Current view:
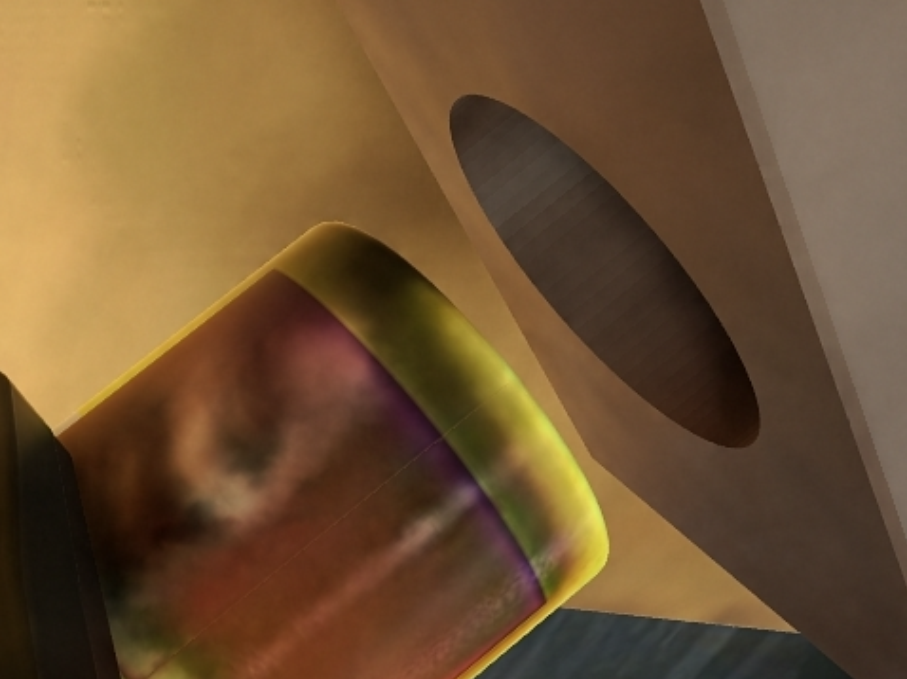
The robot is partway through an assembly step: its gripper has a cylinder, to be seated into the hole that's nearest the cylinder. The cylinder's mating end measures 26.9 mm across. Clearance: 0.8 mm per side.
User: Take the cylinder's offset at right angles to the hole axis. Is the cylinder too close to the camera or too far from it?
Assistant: Too close
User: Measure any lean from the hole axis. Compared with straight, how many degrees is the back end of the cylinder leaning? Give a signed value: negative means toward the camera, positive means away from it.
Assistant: -5°
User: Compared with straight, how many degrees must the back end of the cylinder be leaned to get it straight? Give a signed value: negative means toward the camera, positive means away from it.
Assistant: +5°
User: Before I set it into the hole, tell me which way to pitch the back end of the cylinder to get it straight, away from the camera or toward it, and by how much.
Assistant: Away from the camera by 5°
